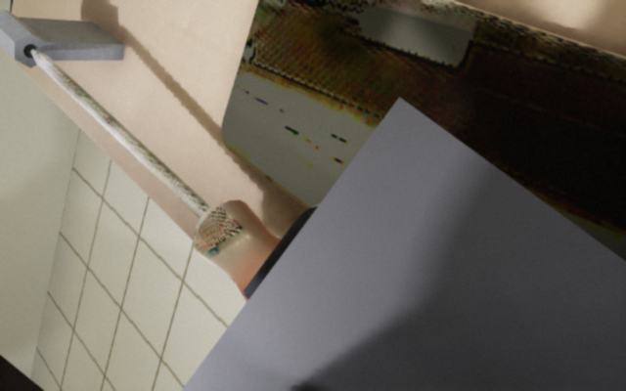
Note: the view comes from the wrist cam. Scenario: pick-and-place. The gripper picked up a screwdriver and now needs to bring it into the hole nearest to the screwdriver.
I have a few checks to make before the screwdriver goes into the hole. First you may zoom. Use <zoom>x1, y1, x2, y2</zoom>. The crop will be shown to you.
<zoom>0, 10, 100, 110</zoom>
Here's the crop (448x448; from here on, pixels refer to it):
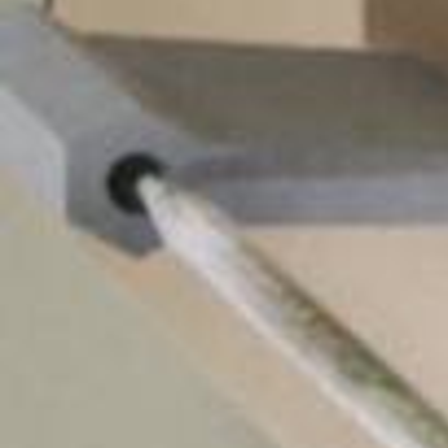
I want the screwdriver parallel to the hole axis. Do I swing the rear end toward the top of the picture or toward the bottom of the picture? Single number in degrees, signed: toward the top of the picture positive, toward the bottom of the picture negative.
+8
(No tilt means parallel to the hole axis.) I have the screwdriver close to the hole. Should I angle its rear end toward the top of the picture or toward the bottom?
Top
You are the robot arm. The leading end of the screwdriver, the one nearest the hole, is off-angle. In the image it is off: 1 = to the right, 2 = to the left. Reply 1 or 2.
2
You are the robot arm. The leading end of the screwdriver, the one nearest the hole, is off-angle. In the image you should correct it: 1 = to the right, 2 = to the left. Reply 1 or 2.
1
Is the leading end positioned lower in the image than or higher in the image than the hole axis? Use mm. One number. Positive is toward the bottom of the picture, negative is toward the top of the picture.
-0.4
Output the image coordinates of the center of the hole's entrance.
[139, 184]
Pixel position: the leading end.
[148, 184]
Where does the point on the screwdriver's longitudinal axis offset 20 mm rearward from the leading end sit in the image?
[248, 277]
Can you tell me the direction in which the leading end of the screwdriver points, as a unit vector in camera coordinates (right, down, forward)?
[-0.69, -0.54, 0.48]
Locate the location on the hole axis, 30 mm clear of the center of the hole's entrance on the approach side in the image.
[255, 293]
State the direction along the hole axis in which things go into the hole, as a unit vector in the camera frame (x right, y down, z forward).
[-0.63, -0.47, 0.61]
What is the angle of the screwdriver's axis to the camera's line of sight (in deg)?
34°
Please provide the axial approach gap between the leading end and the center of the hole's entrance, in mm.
1.7 mm
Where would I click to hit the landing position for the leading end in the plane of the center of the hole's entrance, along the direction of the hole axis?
[142, 178]
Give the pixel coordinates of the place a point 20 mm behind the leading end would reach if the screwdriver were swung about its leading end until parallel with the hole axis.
[224, 255]
